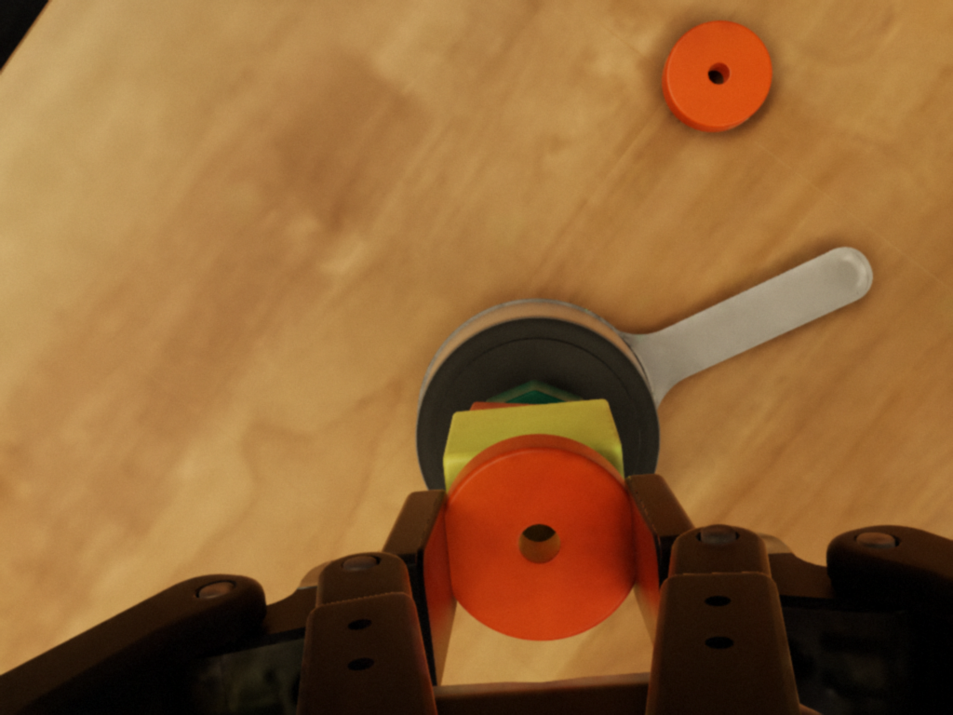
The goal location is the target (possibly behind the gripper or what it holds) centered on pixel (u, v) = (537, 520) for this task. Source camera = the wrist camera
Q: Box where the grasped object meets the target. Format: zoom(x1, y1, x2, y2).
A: zoom(350, 330, 730, 710)
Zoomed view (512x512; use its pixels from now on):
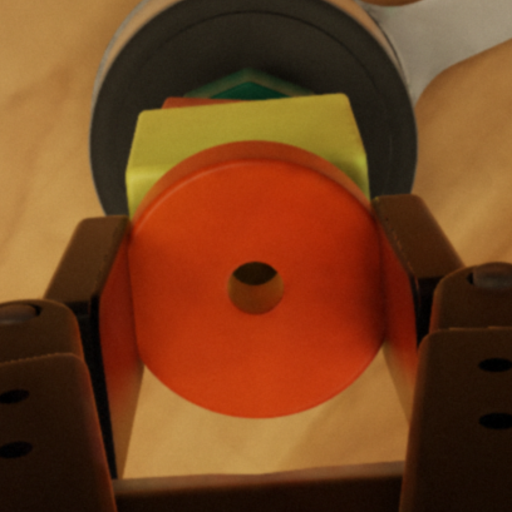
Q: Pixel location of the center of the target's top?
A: (253, 257)
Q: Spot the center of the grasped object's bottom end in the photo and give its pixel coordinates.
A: (254, 264)
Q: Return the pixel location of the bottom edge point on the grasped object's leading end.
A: (253, 385)
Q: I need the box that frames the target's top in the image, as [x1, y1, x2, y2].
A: [123, 148, 383, 363]
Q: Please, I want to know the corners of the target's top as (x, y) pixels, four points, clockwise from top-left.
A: (123, 169), (366, 148), (383, 345), (142, 363)
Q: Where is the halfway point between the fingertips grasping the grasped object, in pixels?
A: (255, 274)
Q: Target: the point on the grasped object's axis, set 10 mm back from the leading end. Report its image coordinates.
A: (256, 292)
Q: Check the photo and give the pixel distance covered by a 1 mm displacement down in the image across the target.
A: 7.0
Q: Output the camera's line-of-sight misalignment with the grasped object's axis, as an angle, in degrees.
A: 22°
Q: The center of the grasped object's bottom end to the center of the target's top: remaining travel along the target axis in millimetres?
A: Can't tell exactly when looking along the axis: about 0 to 11 mm. A look from the side would settle it.
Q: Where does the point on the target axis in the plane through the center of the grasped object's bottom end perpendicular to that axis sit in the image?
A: (253, 262)
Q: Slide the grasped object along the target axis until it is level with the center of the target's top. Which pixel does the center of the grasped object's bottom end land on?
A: (254, 259)
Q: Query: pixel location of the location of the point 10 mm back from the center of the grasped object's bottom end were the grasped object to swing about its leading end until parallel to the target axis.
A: (255, 282)
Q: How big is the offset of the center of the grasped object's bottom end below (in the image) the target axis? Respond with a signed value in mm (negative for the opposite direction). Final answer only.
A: 0.3
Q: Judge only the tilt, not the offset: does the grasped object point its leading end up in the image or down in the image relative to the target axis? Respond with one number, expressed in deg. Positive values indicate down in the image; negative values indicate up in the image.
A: -8
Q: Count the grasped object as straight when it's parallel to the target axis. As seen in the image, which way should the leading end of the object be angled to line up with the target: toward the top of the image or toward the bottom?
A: bottom
